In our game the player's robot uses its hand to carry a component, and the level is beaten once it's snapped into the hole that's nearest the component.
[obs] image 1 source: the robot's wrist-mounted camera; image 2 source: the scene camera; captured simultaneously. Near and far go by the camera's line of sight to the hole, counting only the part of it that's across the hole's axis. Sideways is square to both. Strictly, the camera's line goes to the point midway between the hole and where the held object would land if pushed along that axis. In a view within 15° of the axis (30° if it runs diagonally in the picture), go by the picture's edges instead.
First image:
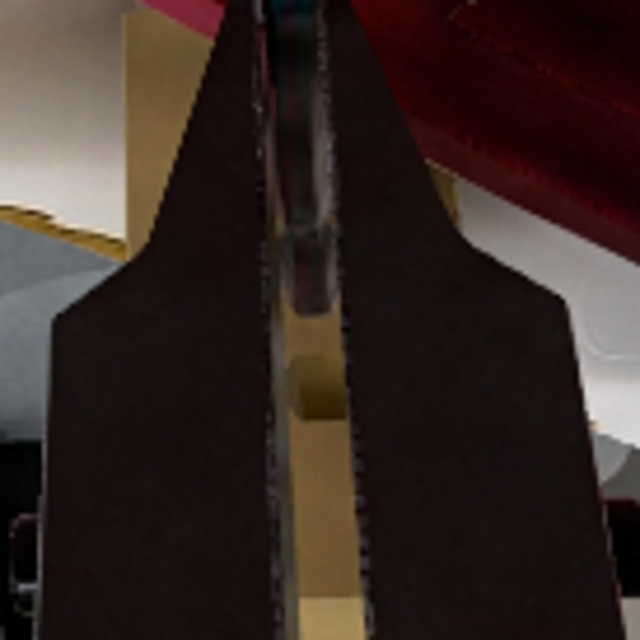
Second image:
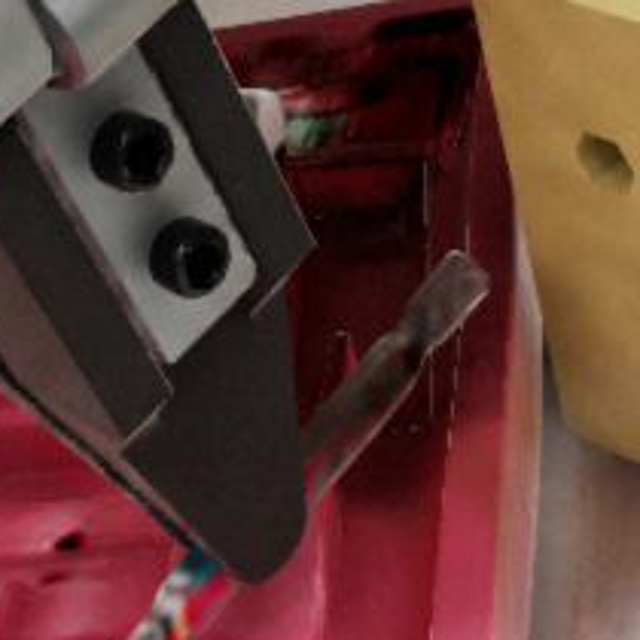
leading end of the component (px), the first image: x=312, y=297
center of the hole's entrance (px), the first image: x=320, y=386
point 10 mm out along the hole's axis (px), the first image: x=315, y=336
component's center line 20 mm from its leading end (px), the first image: x=301, y=118
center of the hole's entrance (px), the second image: x=605, y=164
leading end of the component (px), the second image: x=473, y=267
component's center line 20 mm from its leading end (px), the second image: x=327, y=436
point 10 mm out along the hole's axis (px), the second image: x=533, y=222
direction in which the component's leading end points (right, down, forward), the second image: [0.63, -0.69, 0.36]
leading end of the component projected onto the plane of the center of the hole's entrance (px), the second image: x=603, y=159
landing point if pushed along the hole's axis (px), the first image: x=321, y=392

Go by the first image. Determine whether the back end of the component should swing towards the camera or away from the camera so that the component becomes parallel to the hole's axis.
towards
